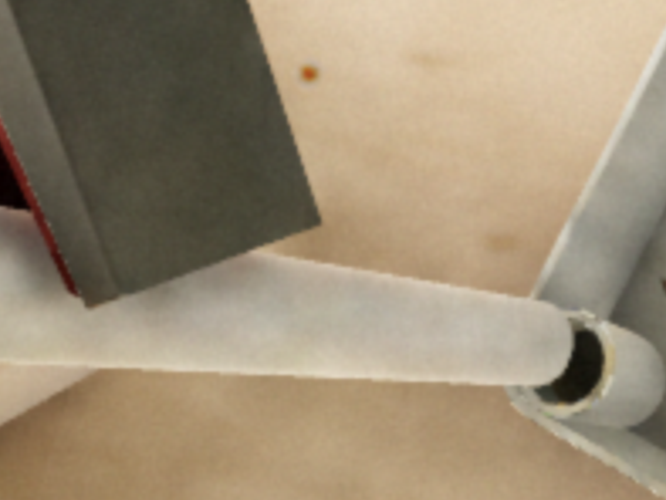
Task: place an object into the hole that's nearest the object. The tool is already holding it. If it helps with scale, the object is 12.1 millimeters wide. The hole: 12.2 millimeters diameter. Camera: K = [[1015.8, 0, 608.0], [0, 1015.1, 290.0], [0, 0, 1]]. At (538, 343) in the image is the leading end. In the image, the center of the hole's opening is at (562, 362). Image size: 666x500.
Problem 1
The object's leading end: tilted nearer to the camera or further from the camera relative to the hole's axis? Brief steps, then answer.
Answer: Leading end at (538, 343)
50 mm back along its center line: (266, 313)
If it were straight, that would be at (328, 271)
The difference has a component of 48.7 px further from the camera
At about 8.01 px/mm, that's 48.7 / 8.01 = 6.1 mm
Its back end leans asin(6.1 / 50) = 7° that way, so its leading end points nearer to the camera
Answer: nearer

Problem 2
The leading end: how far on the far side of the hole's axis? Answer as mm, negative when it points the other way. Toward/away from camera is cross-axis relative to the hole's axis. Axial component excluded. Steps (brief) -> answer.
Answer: Leading end at (538, 343), hole at (562, 362)
Gap along the axis ≈ 3.2 mm
Pushed straight in, it lands at (547, 346)
Its miss has a component of 20.0 px further from the camera
Scale that way ≈ 6.19 px/mm
Offset = 20.0 / 6.19 = 3.2 mm
Answer: +3.2

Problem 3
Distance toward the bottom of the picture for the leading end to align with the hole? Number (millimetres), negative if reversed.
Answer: +1.4

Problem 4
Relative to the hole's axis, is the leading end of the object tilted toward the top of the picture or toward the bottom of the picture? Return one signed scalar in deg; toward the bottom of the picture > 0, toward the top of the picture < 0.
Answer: -7
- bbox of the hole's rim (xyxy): [524, 319, 602, 404]
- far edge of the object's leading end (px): (505, 332)
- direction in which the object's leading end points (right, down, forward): [0.49, 0.11, 0.86]
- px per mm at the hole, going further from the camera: 6.3
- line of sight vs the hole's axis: 24 degrees
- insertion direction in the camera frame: [0.35, 0.19, 0.92]
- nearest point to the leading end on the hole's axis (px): (554, 359)
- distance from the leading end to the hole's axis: 3.5 mm
